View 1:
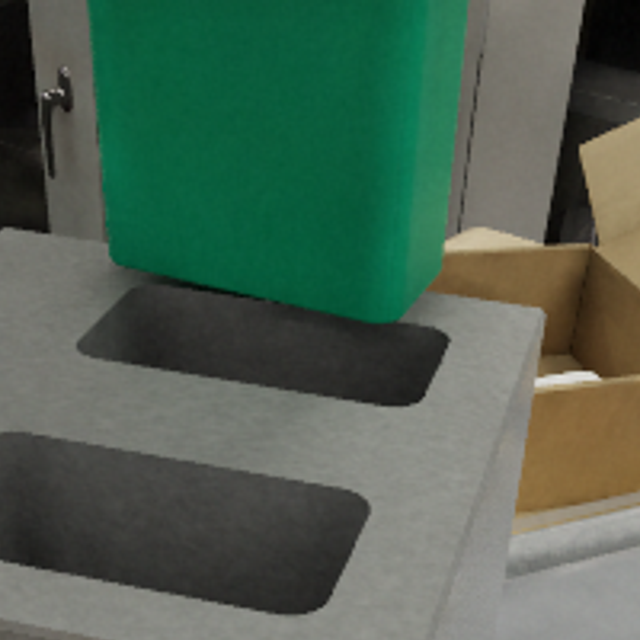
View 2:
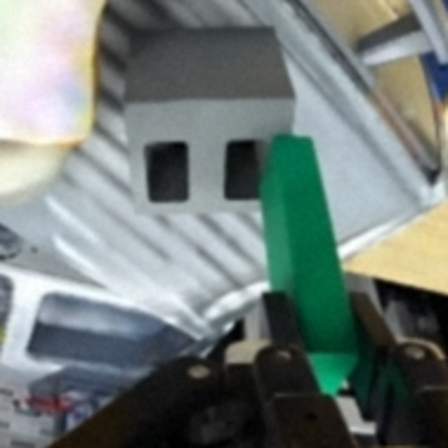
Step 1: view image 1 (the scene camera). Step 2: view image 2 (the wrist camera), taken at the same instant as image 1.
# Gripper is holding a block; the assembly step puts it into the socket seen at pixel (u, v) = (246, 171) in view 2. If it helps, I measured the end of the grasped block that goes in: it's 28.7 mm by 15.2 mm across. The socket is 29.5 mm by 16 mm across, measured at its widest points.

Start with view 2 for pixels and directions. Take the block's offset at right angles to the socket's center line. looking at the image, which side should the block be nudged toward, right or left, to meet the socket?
left

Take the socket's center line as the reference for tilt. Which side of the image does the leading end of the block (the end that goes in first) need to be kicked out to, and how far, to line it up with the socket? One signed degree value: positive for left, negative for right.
2°

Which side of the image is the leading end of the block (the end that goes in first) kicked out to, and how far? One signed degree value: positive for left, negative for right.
-2°

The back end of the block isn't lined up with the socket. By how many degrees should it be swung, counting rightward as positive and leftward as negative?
+2°

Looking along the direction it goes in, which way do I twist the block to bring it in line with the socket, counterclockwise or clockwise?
Twist it 7° counterclockwise.

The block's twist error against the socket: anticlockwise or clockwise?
The twist error is clockwise.
